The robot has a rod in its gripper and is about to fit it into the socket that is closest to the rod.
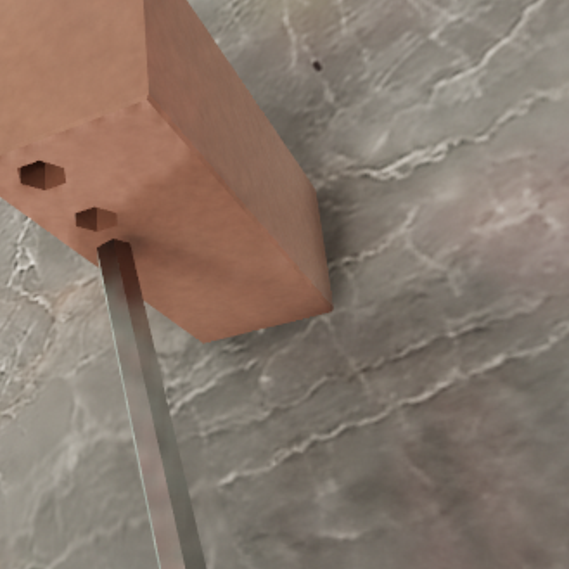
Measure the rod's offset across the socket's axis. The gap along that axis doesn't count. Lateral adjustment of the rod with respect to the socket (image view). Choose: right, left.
Left
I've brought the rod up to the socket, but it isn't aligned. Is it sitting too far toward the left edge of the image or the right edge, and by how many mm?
The right edge, 2 mm
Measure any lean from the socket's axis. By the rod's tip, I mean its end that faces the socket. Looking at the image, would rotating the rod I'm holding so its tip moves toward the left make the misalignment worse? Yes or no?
Yes
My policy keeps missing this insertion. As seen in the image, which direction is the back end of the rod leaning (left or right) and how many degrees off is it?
Right, 7 degrees
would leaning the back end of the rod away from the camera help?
yes
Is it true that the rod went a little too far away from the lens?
Yes
